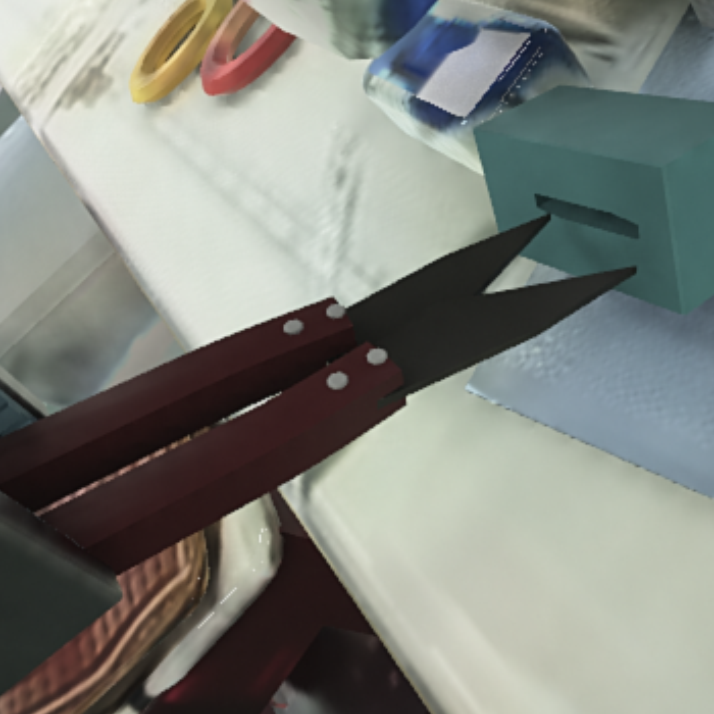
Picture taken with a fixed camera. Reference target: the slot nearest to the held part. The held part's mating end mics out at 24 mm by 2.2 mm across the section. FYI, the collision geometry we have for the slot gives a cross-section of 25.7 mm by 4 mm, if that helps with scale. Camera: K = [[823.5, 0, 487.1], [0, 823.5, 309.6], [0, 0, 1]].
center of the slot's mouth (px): [583, 215]
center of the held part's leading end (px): [591, 241]
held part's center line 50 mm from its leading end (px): [331, 371]
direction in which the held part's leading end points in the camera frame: [0.81, -0.41, 0.42]
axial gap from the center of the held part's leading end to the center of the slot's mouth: 2 mm
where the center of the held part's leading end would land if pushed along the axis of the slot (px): [600, 235]
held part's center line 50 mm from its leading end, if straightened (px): [346, 394]

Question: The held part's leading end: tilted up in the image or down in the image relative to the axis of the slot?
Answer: down

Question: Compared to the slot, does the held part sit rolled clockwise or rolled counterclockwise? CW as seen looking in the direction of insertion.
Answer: clockwise

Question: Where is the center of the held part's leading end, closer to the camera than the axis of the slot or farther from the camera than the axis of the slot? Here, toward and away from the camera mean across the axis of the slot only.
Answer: closer

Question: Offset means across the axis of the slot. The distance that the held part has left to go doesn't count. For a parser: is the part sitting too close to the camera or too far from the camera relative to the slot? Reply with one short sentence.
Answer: It is too close to the camera.

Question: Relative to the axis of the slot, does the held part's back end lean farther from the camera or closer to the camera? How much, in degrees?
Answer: farther, 1°

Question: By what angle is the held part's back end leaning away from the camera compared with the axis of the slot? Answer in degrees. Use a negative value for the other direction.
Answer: +1
